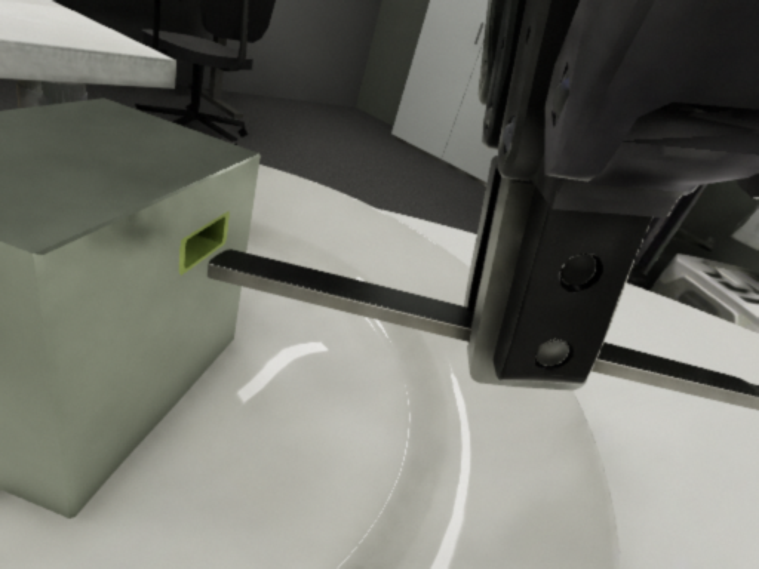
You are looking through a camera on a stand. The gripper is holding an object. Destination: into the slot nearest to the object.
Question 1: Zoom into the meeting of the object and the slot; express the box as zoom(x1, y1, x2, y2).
zoom(20, 130, 400, 510)
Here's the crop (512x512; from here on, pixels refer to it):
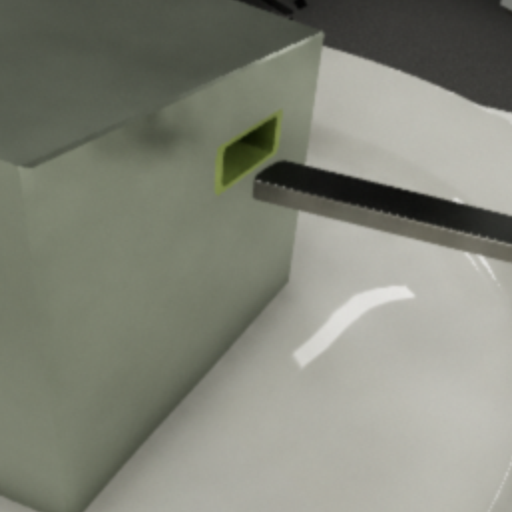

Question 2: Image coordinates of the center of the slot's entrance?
[250, 150]

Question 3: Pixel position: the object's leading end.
[264, 177]

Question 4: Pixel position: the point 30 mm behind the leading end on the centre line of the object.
[458, 226]

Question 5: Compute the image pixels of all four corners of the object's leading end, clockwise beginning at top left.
[249, 178], [280, 158], [278, 176], [247, 198]

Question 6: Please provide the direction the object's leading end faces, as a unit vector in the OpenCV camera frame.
[-0.97, -0.24, -0.01]

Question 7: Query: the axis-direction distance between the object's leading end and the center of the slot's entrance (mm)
8 mm

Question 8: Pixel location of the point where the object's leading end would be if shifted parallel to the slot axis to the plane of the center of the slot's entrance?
[216, 159]

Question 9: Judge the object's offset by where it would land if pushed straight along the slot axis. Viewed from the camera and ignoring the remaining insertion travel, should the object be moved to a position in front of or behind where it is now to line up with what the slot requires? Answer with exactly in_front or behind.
behind

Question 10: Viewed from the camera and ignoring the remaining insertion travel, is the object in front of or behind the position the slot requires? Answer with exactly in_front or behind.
in_front

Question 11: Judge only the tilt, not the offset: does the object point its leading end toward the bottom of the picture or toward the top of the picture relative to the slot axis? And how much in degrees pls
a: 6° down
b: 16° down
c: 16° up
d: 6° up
a

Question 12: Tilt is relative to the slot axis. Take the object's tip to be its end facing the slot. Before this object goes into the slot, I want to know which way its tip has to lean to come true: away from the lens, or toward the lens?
Away from the lens

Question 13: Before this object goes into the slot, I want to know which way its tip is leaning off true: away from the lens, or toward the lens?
Toward the lens

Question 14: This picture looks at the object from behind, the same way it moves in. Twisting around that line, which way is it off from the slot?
Clockwise.

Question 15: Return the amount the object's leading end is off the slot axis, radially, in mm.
10 mm
